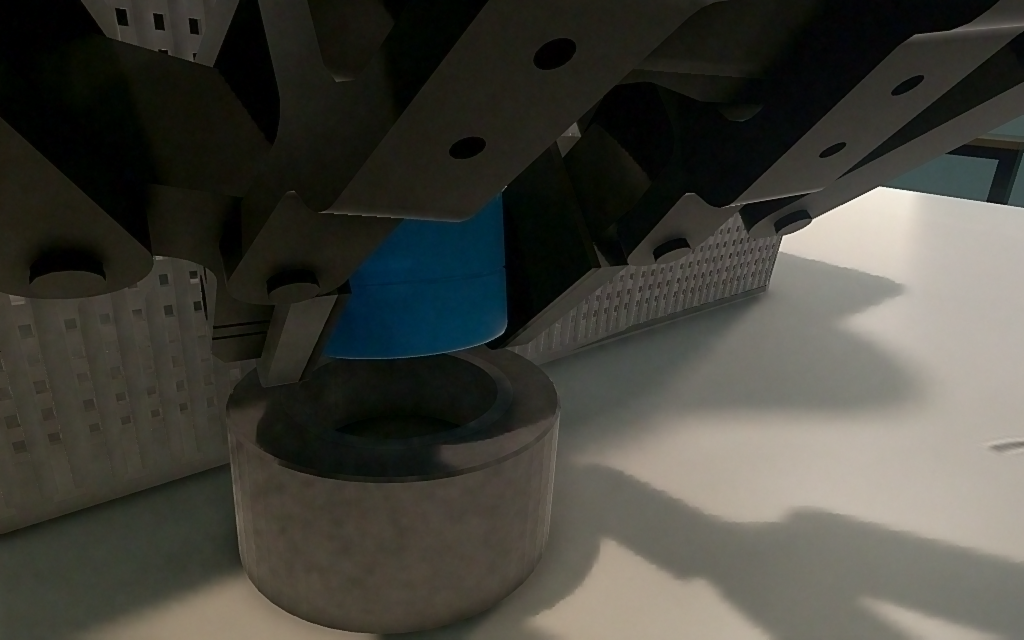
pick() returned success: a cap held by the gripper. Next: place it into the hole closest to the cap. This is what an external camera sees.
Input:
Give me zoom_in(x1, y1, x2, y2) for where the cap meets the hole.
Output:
zoom_in(150, 130, 590, 570)
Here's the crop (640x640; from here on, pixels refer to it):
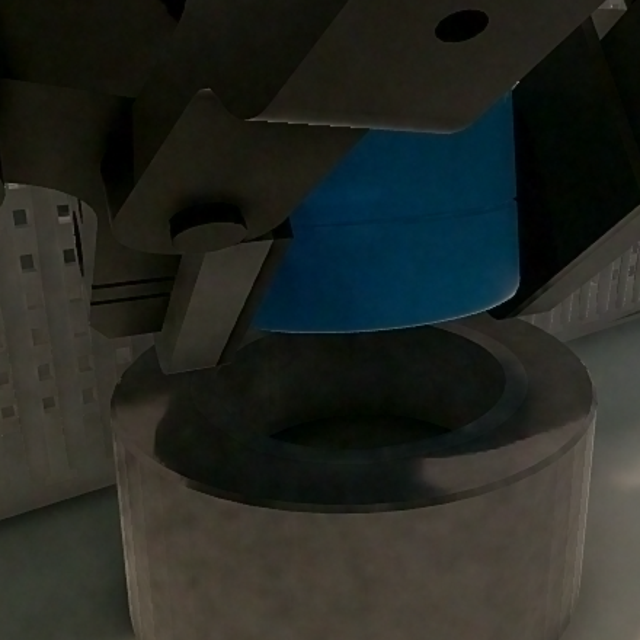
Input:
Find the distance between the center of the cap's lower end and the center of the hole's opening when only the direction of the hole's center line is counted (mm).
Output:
10
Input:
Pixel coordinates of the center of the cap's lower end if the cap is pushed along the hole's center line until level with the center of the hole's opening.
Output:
[378, 386]
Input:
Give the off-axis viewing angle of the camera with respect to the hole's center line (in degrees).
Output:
64
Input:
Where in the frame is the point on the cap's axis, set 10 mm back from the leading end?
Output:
[371, 216]
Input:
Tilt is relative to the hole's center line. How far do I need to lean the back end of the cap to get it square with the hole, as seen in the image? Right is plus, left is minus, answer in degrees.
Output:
5°
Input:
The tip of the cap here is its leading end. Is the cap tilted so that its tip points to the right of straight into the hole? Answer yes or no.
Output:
yes
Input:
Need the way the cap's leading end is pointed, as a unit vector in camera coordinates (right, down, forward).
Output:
[0.06, 0.98, 0.17]
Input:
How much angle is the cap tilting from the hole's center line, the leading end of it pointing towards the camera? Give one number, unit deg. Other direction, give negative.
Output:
11
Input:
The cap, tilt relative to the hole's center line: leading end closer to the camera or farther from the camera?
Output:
Closer
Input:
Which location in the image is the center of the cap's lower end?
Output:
[379, 303]
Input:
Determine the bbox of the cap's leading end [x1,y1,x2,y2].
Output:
[229, 278, 520, 338]
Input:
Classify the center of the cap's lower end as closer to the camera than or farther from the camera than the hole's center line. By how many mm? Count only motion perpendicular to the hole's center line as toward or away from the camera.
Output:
3 mm closer
